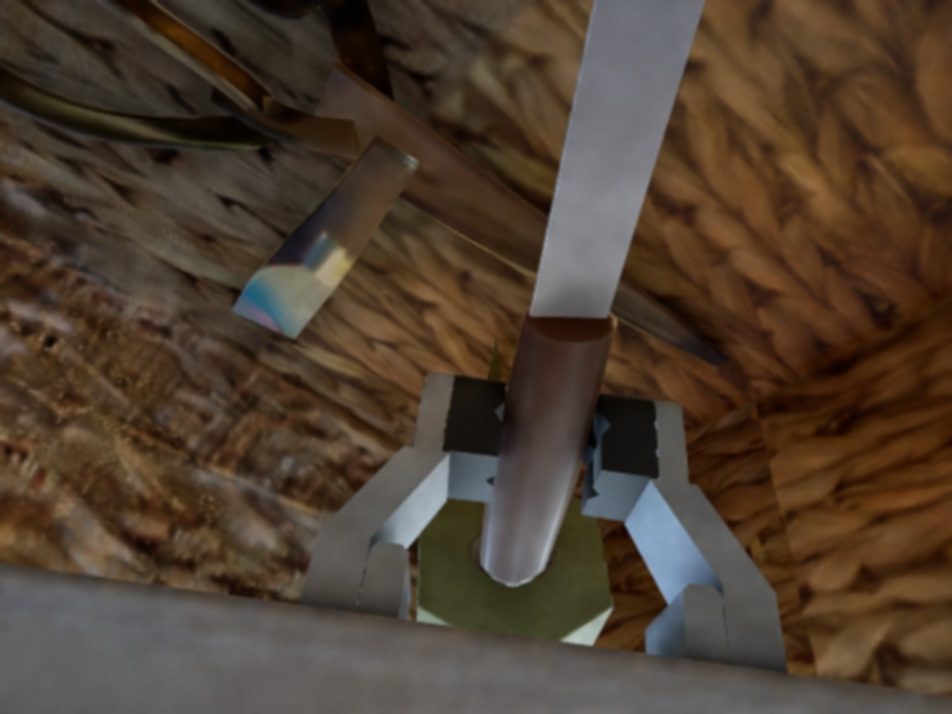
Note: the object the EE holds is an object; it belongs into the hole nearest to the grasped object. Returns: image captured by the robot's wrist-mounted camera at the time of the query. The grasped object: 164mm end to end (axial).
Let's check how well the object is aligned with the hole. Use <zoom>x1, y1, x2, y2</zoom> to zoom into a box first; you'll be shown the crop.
<zoom>320, 384, 650, 714</zoom>
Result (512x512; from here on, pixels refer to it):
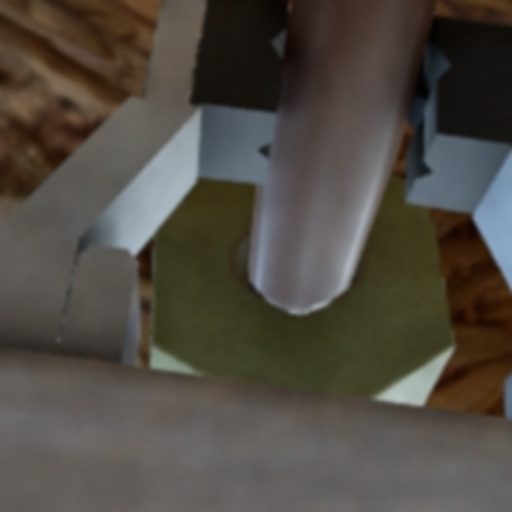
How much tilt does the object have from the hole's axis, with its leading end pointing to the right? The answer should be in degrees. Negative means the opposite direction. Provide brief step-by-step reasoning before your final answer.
Leading end at (298, 284)
50 mm back along its center line: (342, 104)
If it were straight, that would be at (345, 102)
The difference has a component of 2.5 px to the left
At about 8.01 px/mm, that's 2.5 / 8.01 = 0.3 mm
Its tail end leans asin(0.3 / 50) = 0° that way
So: 0
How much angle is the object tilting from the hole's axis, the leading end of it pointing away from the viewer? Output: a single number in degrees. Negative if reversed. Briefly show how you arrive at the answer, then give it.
If it were straight, the object would be seen about 27° from end-on
It's seen about 27° from end-on
Its tail end leans 27 - 27 = 0°
So: 0
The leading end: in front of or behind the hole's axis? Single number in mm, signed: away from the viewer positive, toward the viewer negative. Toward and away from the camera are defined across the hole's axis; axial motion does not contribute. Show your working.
Leading end at (298, 284), hole at (299, 261)
Gap along the axis ≈ 16.5 mm
Pushed straight in, it lands at (287, 327)
Its miss has a component of 67.2 px toward the viewer
Scale that way ≈ 5.29 px/mm
Offset = 67.2 / 5.29 = 12.7 mm
So: -12.7
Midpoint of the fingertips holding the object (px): (353, 23)
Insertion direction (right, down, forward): [-0.08, 0.68, 0.73]
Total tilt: 1°
